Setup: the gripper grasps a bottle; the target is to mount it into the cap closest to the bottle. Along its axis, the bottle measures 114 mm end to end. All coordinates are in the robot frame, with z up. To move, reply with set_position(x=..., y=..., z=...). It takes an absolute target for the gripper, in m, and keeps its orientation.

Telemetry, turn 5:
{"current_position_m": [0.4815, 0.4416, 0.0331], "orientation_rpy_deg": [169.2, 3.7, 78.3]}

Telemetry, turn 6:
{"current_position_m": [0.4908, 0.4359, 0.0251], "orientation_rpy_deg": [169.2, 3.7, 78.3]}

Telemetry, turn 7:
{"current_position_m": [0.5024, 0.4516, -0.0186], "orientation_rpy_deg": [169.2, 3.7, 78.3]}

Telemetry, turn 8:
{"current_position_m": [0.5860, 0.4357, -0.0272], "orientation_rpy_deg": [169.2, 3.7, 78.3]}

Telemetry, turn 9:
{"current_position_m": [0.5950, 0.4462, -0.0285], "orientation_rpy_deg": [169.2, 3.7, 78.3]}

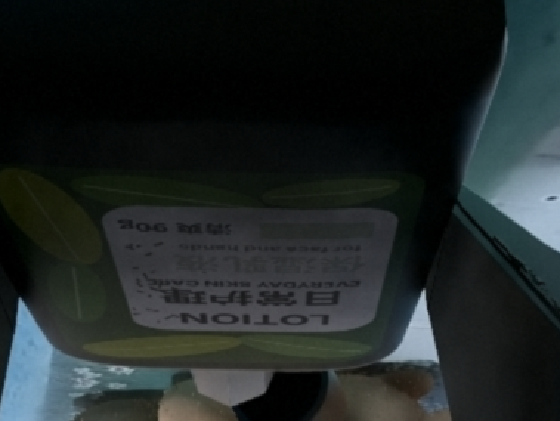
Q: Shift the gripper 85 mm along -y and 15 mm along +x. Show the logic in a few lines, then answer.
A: Now at [0.5950, 0.4462, -0.0285]
Move by [0.0150, -0.0850, 0.0000]
x: 0.5950 + 0.0150 = 0.6100
y: 0.4462 - 0.0850 = 0.3612
z: -0.0285 + 0.0000 = -0.0285
Answer: set_position(x=0.6100, y=0.3612, z=-0.0285)

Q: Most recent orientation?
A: [169.2, 3.7, 78.3]
